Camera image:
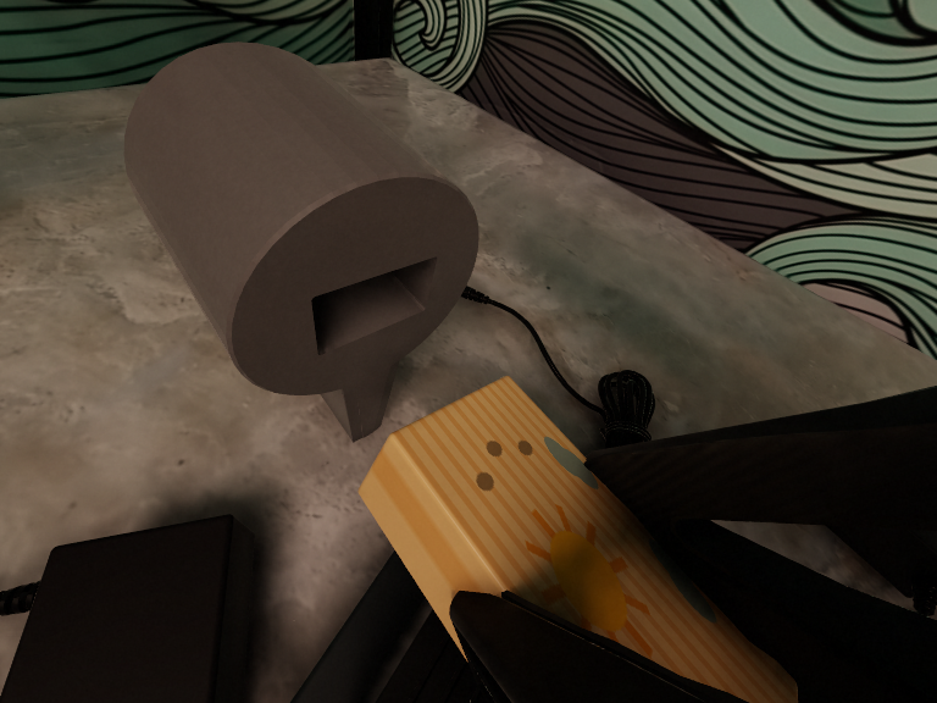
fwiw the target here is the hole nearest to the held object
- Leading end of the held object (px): [438, 426]
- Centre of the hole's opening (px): [379, 305]
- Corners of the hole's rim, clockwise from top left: [311, 298], [437, 256], [425, 310], [318, 356]
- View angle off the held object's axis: 77°
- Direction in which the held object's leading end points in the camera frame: [-0.64, -0.70, 0.33]
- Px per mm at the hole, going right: 4.5
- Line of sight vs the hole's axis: 56°
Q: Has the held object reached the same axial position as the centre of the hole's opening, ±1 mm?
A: No
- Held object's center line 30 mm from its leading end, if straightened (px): [565, 585]
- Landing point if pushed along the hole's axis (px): [342, 306]
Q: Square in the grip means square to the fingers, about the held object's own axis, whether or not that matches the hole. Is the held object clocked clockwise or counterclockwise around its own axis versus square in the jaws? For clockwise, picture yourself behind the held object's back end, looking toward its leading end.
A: Clockwise
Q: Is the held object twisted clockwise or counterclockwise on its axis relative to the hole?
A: Clockwise
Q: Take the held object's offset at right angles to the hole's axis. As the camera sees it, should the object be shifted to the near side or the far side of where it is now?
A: the far side
